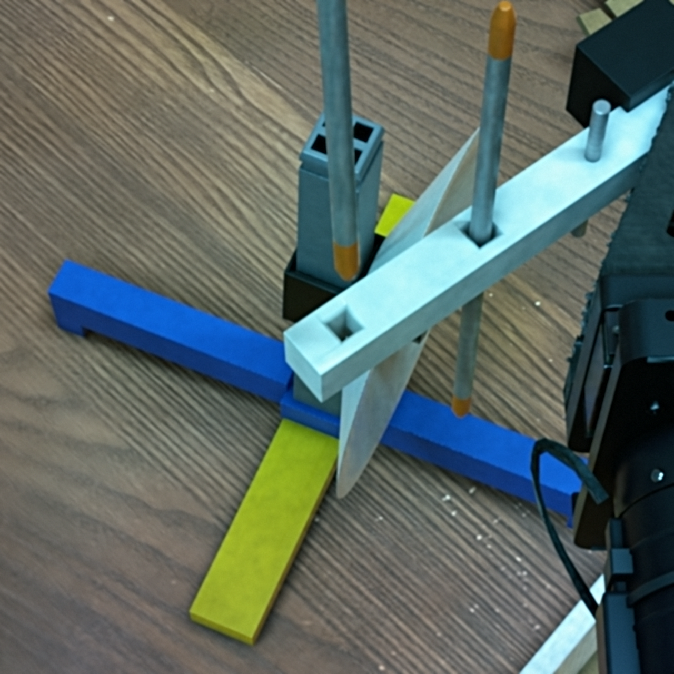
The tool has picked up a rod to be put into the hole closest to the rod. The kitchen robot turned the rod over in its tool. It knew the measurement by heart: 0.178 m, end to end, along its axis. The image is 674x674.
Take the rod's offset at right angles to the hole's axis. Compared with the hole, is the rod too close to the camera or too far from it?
Too close
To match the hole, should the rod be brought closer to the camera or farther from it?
Farther
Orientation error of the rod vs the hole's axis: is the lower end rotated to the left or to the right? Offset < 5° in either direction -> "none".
none
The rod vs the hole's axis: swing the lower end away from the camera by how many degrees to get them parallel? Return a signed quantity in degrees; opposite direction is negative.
7
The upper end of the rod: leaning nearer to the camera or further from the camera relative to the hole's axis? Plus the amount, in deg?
further, 7°
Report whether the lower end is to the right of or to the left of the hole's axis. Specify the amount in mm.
right, 0.8 mm
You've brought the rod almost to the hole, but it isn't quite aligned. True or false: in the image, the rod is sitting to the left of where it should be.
False
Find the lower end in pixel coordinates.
(348, 276)
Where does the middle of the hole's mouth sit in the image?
(344, 324)
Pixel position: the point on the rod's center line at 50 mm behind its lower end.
(338, 121)
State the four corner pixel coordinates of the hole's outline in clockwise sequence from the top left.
(324, 322), (346, 307), (363, 326), (341, 342)
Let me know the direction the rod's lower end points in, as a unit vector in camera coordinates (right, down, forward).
[0.04, 0.56, 0.83]
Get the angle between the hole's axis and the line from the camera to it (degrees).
27°
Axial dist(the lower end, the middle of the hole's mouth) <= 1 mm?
no
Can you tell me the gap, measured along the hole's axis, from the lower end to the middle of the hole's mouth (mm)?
28.0 mm
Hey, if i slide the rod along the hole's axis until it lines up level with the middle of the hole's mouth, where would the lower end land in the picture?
(347, 336)
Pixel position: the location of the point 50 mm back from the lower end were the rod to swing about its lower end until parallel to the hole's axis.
(348, 148)
